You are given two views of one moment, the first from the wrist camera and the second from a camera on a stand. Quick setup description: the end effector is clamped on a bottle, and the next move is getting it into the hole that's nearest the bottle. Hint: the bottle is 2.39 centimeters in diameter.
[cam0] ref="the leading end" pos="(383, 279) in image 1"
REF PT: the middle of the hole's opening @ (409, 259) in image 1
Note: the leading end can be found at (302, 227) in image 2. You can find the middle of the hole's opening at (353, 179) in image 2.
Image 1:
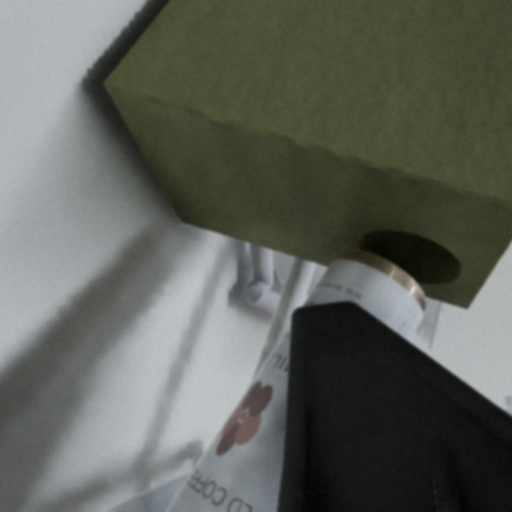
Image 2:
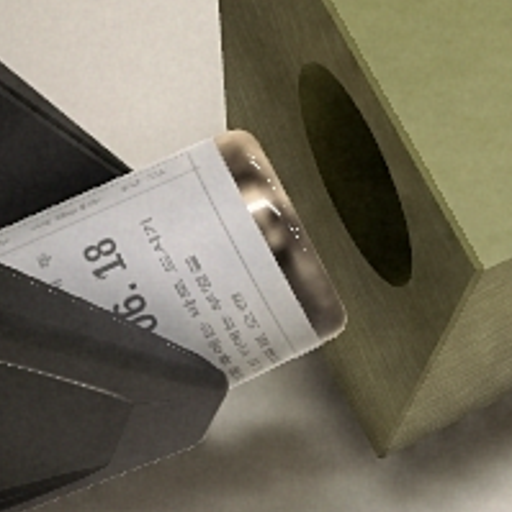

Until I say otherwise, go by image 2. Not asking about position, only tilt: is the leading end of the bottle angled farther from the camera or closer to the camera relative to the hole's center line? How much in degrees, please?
11° closer
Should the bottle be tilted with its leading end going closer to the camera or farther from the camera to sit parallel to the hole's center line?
Farther
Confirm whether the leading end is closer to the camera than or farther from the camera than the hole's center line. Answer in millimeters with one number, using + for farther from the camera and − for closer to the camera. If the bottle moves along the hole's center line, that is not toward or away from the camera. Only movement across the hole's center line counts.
3.7
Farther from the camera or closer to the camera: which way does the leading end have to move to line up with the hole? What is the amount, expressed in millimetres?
3.7 mm closer
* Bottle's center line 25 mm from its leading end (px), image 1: (325, 376)
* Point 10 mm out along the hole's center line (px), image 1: (397, 297)
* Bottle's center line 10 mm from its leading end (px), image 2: (214, 268)
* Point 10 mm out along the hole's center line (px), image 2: (264, 213)
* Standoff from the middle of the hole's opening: 6.2 mm
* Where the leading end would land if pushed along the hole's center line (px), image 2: (355, 206)
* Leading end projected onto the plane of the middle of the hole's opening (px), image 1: (390, 255)
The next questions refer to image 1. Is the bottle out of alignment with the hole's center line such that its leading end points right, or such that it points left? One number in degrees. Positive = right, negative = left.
12
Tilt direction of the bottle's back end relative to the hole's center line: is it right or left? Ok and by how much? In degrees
12° left
